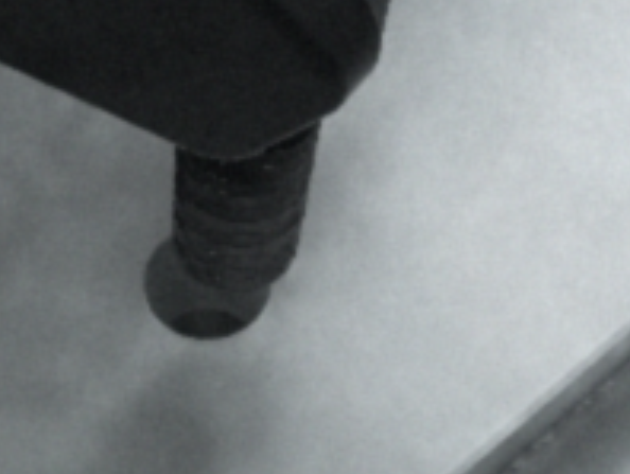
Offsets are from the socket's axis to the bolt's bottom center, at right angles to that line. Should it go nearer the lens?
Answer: No

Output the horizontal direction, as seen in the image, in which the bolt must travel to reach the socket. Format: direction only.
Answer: left

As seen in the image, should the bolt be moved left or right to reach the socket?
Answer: Left

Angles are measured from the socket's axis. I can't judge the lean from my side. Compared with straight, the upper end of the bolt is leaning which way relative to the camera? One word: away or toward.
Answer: away

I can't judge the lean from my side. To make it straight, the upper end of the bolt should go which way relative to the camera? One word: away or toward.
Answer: toward

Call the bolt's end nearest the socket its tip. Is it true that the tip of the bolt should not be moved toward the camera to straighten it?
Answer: Yes
